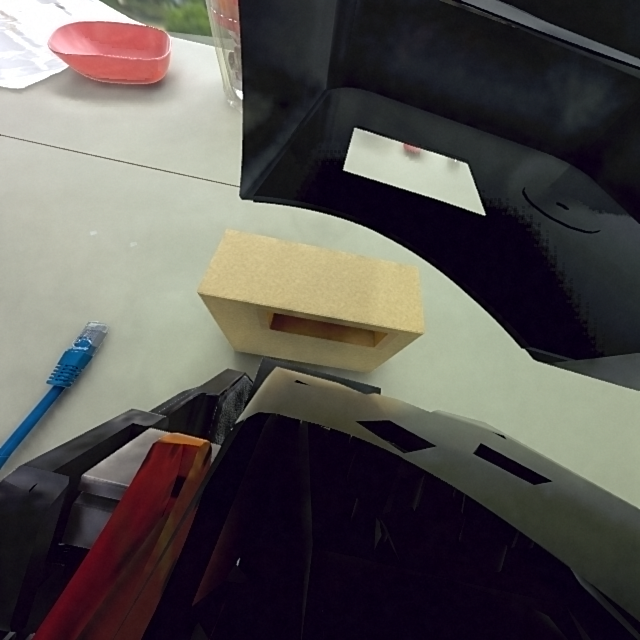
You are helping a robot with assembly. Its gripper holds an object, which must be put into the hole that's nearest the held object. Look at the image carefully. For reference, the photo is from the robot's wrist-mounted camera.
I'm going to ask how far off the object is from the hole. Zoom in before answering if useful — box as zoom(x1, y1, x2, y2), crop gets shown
zoom(200, 250, 420, 470)
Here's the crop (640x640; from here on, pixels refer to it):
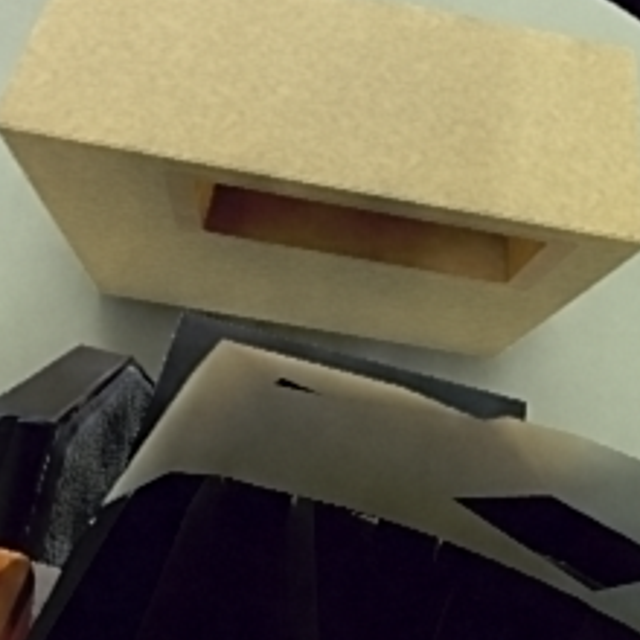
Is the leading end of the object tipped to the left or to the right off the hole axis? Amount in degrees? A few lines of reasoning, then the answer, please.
Leading end at [346, 373]
10 mm back along its center line: [334, 433]
If it were straight, that would be at [338, 435]
The difference has a component of 4.7 px to the left
At about 6.28 px/mm, that's 4.7 / 6.28 = 0.7 mm
Its back end leans asin(0.7 / 10) = 4° that way, so its leading end points to the right
Final answer: Right, 4 deg
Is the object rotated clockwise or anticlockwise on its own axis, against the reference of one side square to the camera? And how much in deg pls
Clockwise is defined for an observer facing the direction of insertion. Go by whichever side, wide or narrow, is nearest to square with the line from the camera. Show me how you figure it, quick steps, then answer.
Across its leading end, its midline runs from [183, 330] to [506, 415]
Square to the camera, that would run from [185, 337] to [512, 410]
So it's rolled about 7° clockwise
Final answer: Clockwise, 7 deg
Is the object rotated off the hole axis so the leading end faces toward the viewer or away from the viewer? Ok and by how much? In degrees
Away, 4 deg
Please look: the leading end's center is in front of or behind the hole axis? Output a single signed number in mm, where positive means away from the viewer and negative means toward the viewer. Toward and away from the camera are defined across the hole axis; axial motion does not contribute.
9.3
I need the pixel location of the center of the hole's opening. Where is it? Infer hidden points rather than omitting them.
[364, 236]
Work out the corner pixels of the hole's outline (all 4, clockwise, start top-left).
[194, 178], [548, 242], [506, 284], [202, 231]
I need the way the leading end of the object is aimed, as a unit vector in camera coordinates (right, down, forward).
[0.20, -0.82, 0.54]
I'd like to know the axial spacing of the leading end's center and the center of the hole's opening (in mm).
21.1 mm
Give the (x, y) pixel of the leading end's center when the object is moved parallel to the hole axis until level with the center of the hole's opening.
[361, 258]
